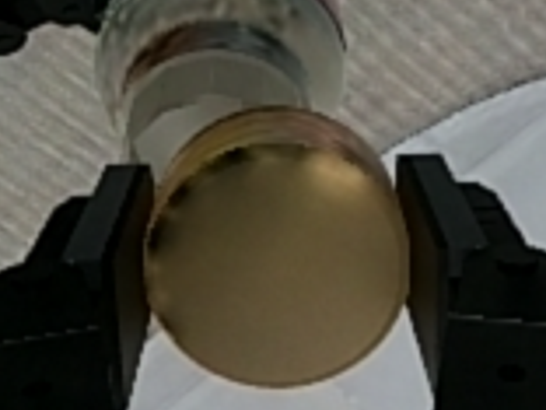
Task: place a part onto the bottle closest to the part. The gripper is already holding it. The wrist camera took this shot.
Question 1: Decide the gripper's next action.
Swing the part's rear end 14° away from the camera, pivoting on its leading end. Move the part 10.8 mm left. Then guide it straight on.

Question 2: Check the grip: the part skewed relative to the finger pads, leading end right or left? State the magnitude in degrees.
0°
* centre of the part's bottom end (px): (276, 222)
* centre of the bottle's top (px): (213, 179)
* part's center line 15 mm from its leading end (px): (276, 263)
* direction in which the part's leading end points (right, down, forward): [0.00, -0.26, 0.97]
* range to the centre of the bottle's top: 17.3 cm
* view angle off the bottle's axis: 35°
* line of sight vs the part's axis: 24°
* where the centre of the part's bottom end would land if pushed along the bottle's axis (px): (275, 179)
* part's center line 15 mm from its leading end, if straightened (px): (279, 283)
